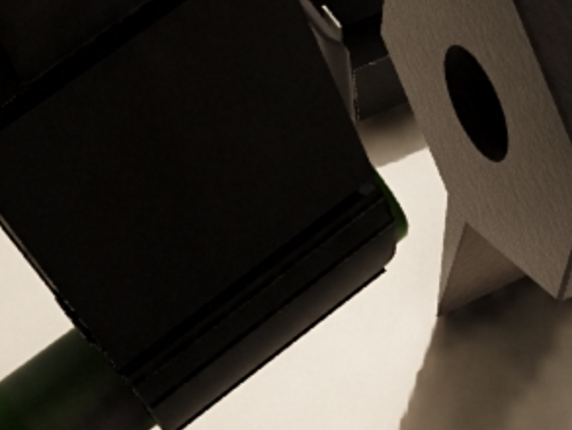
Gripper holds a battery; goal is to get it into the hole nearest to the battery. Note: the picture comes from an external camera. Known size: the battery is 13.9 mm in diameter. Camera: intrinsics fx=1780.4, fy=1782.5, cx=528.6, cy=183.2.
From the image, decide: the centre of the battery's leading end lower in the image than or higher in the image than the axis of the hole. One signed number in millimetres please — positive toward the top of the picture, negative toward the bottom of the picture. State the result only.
-4

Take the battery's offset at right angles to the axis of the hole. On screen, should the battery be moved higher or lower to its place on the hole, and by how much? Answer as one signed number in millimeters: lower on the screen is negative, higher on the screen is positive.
+4 mm
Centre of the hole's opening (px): [475, 103]
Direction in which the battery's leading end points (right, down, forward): [0.77, -0.59, 0.25]

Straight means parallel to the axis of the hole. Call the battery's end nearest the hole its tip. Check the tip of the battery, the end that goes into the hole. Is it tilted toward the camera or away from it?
Toward the camera

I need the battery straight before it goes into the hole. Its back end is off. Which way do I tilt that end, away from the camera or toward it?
Toward the camera.
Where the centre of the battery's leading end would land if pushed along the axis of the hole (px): [491, 132]
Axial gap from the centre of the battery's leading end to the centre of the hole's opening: 15 mm
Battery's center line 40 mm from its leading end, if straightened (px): [42, 327]
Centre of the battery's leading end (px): [376, 182]
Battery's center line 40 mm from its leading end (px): [83, 400]
